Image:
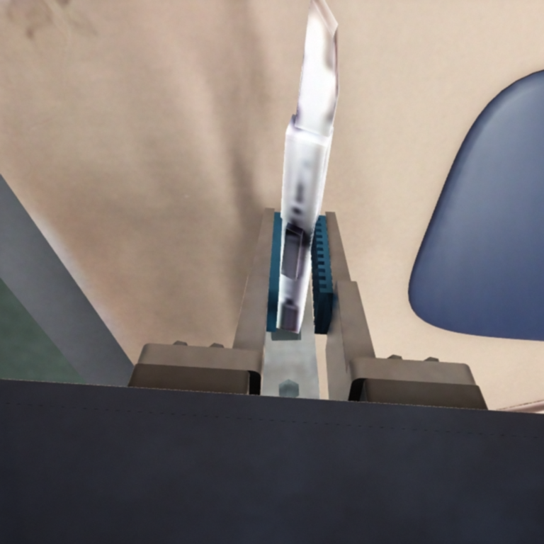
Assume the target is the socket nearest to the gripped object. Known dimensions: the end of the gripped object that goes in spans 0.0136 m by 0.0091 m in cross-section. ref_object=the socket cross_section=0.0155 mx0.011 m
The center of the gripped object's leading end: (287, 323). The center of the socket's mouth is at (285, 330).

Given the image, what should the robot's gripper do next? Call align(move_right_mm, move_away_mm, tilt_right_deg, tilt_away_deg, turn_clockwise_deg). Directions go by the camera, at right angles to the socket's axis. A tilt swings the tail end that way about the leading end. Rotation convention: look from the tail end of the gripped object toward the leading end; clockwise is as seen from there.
align(-0.5, -0.4, -1, 1, -17)

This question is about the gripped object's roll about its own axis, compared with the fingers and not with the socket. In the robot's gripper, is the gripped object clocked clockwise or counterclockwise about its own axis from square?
clockwise

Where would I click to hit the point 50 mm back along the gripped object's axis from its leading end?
(294, 268)

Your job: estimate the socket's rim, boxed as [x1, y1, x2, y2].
[270, 321, 301, 340]

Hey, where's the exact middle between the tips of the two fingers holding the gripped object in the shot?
(298, 231)

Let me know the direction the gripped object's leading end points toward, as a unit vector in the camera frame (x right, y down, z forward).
[-0.03, 0.55, 0.83]

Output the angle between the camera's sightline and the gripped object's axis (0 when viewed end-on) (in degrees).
27.6°

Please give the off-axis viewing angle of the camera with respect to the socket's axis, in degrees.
27.5°

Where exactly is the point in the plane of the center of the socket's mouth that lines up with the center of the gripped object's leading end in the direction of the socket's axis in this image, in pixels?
(287, 330)

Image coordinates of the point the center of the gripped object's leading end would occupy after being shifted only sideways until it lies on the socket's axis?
(286, 324)
